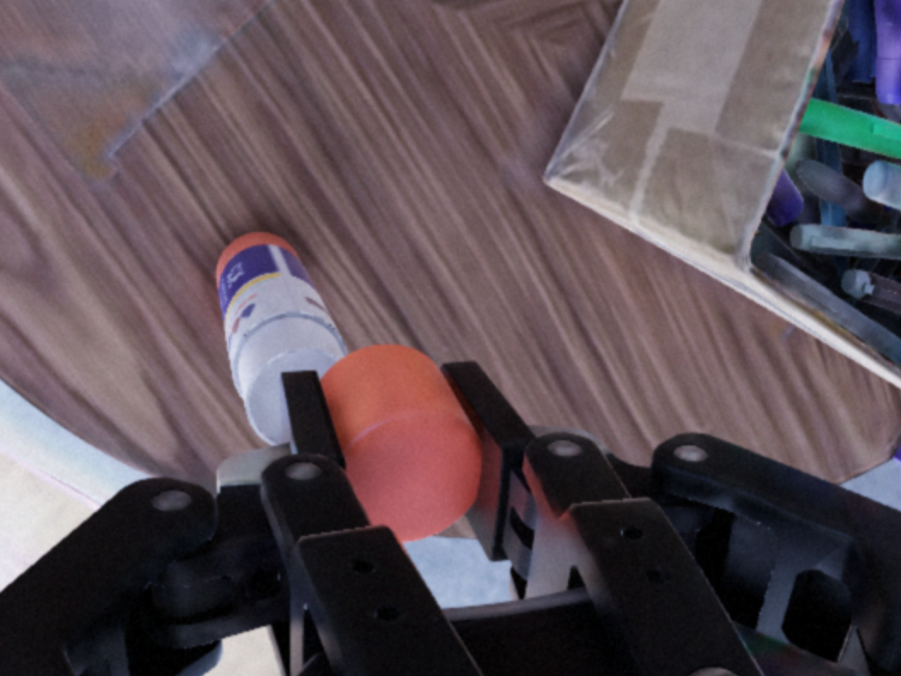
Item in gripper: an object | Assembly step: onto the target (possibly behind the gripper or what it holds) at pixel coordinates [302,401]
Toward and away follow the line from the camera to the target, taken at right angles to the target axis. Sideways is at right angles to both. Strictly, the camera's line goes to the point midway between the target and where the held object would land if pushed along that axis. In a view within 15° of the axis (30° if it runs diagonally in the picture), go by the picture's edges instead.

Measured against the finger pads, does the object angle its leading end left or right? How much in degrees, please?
1° left
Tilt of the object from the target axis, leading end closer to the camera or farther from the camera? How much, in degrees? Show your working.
Leading end at (379, 408)
20 mm back along its center line: (403, 464)
If it were straight, that would be at (405, 456)
The difference has a component of 7.0 px farther from the camera
At about 5.01 px/mm, that's 7.0 / 5.01 = 1.4 mm
Its back end leans asin(1.4 / 20) = 4° that way, so its leading end points closer to the camera
Answer: 4° closer
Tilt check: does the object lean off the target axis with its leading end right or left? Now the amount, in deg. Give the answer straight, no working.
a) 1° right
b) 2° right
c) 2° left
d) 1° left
b
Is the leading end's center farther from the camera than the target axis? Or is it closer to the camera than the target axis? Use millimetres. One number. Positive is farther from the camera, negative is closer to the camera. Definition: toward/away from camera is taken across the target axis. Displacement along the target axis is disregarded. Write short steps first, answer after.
Leading end at (379, 408), target at (302, 401)
Gap along the axis ≈ 18.5 mm
Pushed straight on, it lands at (360, 371)
Its miss has a component of 4.1 px closer to the camera
Scale that way ≈ 4.35 px/mm
Offset = 4.1 / 4.35 = 0.9 mm
Answer: -0.9
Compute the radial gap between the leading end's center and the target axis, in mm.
13.4
